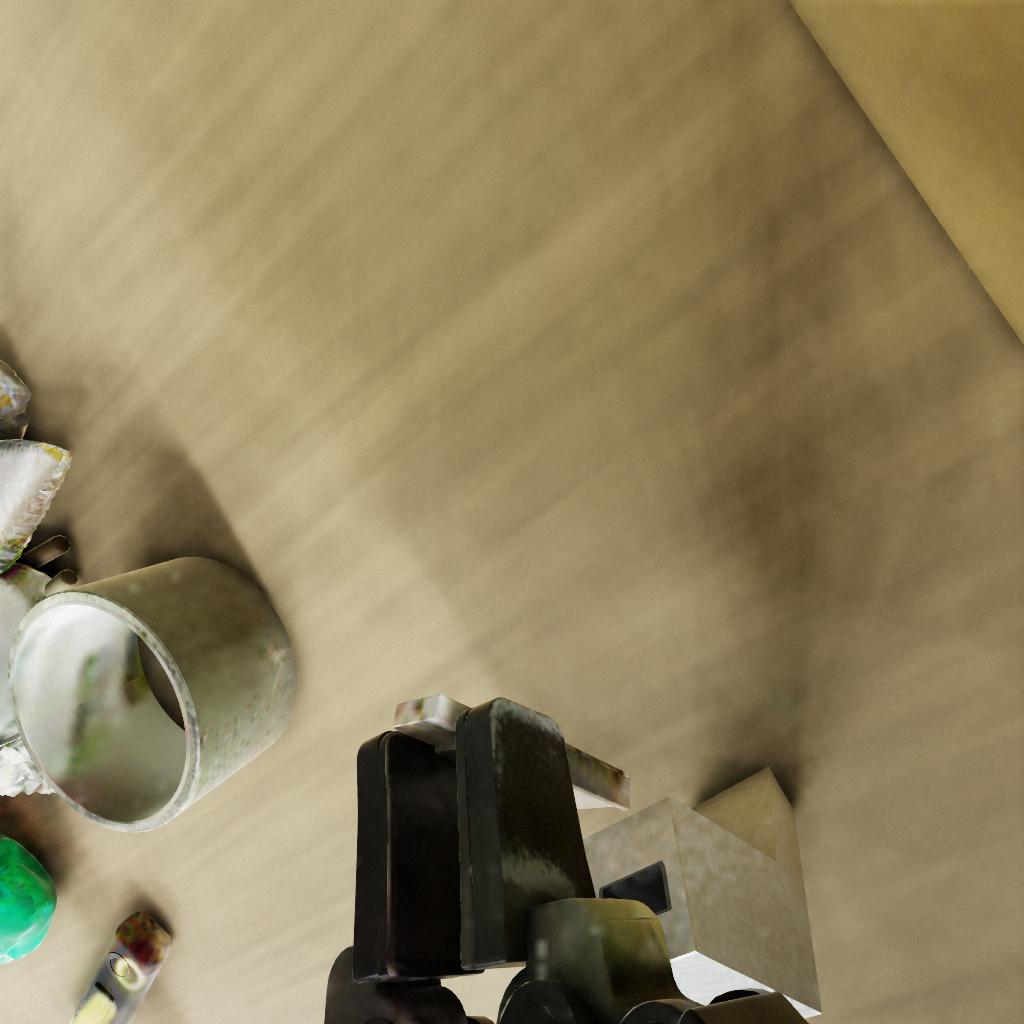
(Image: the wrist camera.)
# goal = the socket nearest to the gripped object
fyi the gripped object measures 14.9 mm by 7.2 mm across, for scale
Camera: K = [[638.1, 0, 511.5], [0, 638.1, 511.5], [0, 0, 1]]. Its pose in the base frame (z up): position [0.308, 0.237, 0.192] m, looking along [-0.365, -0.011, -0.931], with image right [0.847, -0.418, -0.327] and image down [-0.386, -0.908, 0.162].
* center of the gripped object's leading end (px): (601, 794)
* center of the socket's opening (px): (633, 898)
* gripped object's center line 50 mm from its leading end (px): (430, 718)
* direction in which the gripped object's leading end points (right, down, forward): [0.67, 0.50, 0.55]
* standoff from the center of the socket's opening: 11.0 mm
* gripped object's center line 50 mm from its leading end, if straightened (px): (417, 686)
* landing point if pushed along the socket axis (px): (635, 814)

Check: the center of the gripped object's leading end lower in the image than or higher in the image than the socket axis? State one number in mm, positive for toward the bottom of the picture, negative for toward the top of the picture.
-14.9

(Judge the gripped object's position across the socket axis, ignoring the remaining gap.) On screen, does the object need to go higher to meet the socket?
No

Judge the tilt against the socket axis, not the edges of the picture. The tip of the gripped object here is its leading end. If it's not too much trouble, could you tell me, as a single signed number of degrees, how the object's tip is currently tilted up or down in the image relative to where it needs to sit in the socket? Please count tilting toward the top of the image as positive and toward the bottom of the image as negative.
+5°

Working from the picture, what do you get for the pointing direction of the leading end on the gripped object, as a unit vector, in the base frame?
[0.17, -0.74, -0.65]

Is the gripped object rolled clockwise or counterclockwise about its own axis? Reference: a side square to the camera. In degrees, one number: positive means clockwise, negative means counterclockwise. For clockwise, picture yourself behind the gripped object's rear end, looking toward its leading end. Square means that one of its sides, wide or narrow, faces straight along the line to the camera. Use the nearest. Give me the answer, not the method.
-22

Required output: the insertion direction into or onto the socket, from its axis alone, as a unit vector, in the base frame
[0.27, -0.83, -0.49]

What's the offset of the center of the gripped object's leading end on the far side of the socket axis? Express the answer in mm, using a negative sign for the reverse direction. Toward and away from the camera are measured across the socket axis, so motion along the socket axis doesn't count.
7.7

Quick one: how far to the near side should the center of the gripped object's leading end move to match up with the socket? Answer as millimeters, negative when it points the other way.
7.7

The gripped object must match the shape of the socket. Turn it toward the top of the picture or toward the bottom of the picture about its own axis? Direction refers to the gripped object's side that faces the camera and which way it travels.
up

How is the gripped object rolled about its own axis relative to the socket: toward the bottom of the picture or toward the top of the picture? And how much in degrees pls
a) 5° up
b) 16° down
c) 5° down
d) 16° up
b

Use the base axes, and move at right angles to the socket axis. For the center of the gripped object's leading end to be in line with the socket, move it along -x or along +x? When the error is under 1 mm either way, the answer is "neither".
-x

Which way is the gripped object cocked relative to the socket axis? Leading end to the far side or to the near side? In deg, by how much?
far side, 10°

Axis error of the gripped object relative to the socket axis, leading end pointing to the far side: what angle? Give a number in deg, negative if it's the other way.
10

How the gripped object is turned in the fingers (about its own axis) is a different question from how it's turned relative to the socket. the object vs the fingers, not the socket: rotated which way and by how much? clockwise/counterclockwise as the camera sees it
clockwise, 15°

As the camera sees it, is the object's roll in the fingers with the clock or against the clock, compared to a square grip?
with the clock
